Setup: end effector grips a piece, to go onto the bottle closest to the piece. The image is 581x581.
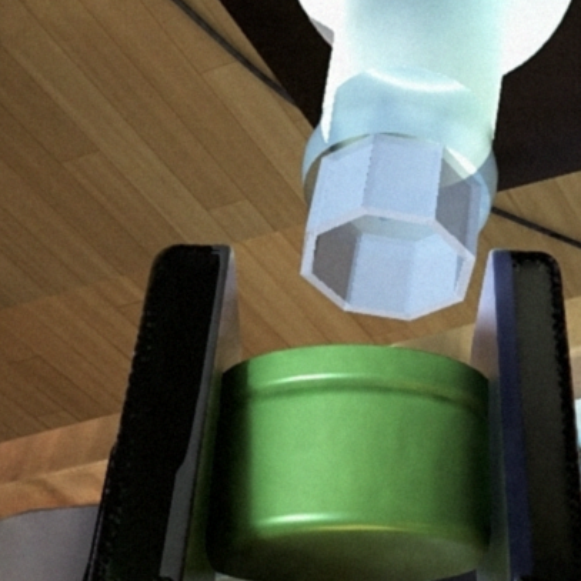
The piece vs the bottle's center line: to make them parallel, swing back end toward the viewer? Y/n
yes
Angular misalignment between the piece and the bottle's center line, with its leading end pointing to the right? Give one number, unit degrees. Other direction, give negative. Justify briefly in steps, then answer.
Leading end at (355, 394)
10 mm back along its center line: (351, 496)
If it were straight, that would be at (340, 487)
The difference has a component of 11.9 px to the right
At about 10.77 px/mm, that's 11.9 / 10.77 = 1.1 mm
Its back end leans asin(1.1 / 10) = 6° that way, so its leading end points to the left
=> -6
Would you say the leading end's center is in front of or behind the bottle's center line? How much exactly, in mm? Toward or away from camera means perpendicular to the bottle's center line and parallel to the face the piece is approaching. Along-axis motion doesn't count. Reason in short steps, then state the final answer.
Leading end at (355, 394), bottle at (387, 266)
Gap along the axis ≈ 26.8 mm
Pushed straight on, it lands at (387, 197)
Its miss has a component of 68.8 px toward the viewer
Scale that way ≈ 5.42 px/mm
Offset = 68.8 / 5.42 = 12.7 mm
=> in front, 12.7 mm
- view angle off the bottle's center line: 51°
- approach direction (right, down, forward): [0.02, -0.72, 0.69]
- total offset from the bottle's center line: 12.8 mm
